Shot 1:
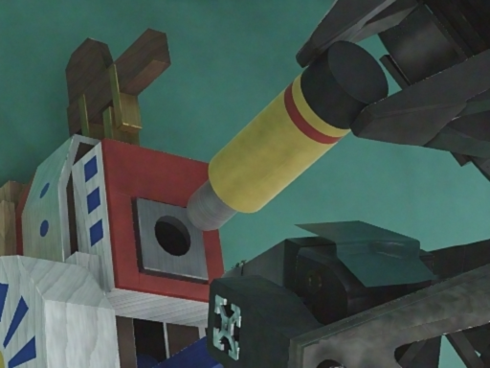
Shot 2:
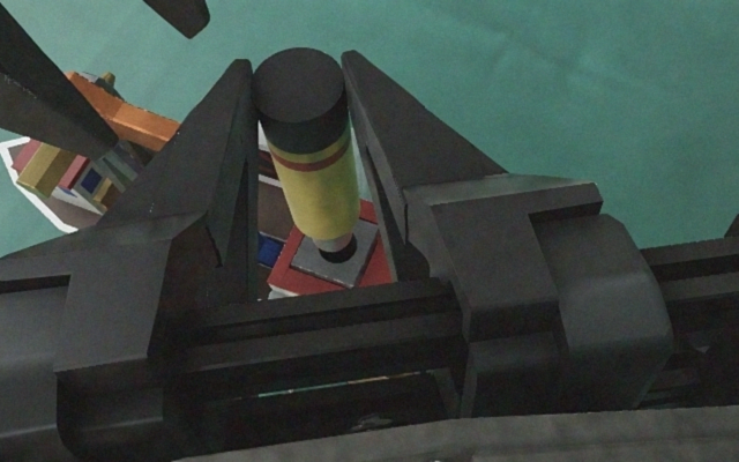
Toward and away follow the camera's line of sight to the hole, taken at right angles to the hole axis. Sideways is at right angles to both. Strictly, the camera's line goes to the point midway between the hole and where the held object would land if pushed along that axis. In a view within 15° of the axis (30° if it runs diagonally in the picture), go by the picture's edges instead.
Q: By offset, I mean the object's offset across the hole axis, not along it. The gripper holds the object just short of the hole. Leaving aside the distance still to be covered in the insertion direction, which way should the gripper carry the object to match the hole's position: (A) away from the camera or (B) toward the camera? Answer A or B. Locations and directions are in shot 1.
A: B

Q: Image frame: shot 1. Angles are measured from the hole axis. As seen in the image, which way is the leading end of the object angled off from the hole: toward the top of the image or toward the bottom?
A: bottom

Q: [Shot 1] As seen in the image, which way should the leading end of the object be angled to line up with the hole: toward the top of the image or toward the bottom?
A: top
